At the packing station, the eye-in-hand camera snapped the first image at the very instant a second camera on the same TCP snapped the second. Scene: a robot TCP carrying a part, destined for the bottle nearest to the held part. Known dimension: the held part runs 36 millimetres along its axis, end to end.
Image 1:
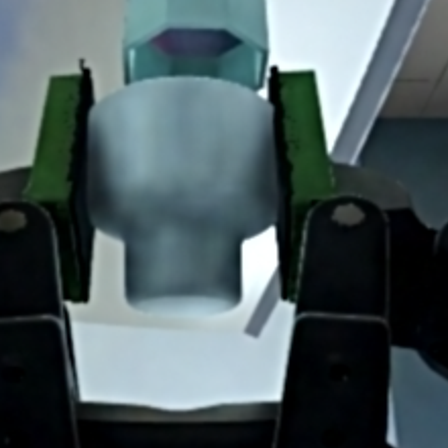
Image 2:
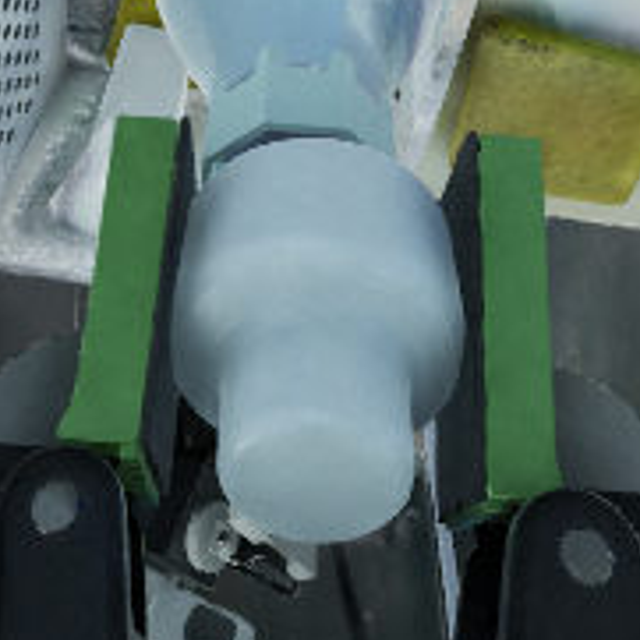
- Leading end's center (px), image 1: x=183, y=118
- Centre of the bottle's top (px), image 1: x=195, y=70
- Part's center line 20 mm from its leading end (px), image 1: x=183, y=220
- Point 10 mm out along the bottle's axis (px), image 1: x=194, y=112
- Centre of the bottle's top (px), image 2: x=296, y=199
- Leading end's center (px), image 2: x=313, y=244
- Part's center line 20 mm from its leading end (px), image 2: x=314, y=359
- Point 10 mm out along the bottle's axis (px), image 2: x=295, y=253
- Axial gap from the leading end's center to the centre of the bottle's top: 10.1 mm
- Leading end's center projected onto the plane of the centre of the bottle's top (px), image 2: x=312, y=190
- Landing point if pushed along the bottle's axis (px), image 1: x=183, y=76
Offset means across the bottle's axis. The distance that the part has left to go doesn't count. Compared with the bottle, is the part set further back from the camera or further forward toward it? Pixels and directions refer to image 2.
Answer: Further forward
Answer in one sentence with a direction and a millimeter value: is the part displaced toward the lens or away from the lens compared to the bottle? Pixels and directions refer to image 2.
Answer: It is displaced 1.8 mm toward the lens.
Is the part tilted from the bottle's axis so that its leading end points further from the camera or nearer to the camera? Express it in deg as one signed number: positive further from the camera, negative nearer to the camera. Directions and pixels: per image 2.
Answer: 8
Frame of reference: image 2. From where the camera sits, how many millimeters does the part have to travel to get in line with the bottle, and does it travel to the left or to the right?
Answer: 2.3 mm, to the left
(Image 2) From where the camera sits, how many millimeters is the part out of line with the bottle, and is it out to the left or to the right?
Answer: 2.3 mm, to the right
